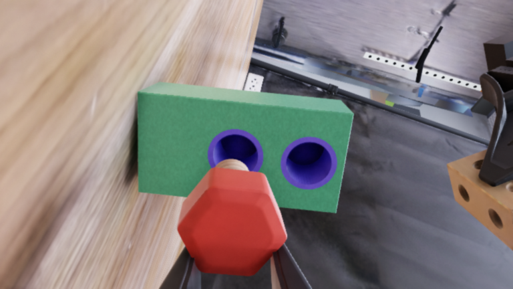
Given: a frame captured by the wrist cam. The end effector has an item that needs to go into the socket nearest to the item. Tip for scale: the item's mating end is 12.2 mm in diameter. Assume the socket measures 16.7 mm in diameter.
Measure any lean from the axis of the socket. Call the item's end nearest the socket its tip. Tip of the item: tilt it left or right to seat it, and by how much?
Right by 7.5°

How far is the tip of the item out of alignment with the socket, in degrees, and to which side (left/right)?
7.5 degrees, left

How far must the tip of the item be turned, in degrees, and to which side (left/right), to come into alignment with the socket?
7.5 degrees, right
